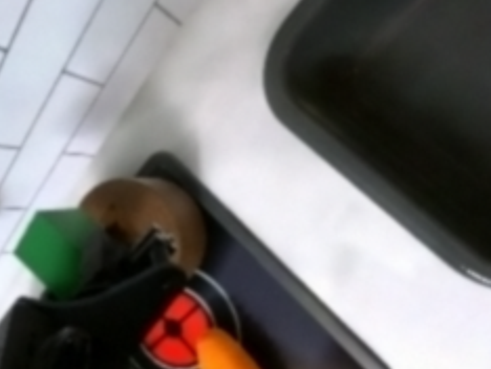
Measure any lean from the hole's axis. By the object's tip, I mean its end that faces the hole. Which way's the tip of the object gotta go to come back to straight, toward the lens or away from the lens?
Toward
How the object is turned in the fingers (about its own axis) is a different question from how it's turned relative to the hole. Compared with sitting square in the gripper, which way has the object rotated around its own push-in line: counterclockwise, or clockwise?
It has rotated counterclockwise, by 5 degrees.
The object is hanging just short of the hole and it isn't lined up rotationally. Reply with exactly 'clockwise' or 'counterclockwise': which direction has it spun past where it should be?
counterclockwise
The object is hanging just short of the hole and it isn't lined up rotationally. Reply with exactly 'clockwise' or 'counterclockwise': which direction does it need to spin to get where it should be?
clockwise
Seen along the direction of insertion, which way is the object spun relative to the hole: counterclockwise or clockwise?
It's spun counterclockwise.
